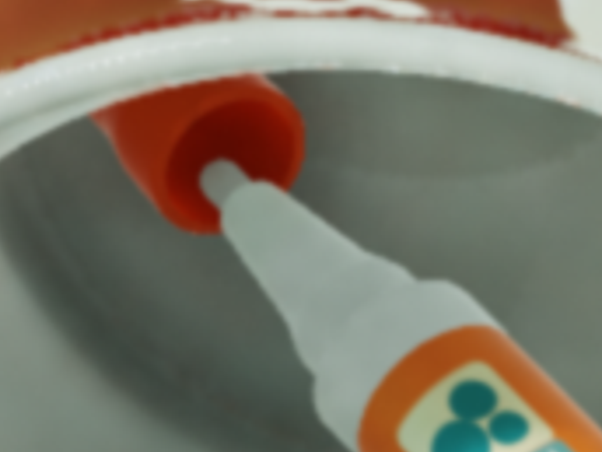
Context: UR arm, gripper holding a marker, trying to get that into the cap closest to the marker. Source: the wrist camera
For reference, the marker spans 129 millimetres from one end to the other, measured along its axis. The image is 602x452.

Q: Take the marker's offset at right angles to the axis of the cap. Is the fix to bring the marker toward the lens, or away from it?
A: Away from the lens, 2.5 mm.
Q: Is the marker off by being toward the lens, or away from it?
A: Toward the lens, 2.5 mm.
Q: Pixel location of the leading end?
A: (213, 172)
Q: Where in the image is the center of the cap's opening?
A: (231, 162)
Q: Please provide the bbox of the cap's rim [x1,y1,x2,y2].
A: [166, 99, 294, 222]
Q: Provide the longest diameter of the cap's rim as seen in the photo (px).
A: 143
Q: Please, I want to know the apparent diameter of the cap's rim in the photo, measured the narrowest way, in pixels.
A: 106
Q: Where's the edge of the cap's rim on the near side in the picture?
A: (192, 122)
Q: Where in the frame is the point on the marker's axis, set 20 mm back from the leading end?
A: (362, 324)
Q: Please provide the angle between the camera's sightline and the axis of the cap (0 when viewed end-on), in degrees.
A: 51.6
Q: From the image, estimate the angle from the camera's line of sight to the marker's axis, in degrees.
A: 49.4
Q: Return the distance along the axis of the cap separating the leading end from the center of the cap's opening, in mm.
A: 1.6
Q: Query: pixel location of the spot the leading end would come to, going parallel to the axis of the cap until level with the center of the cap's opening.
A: (202, 160)
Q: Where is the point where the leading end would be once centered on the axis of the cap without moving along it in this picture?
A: (243, 174)
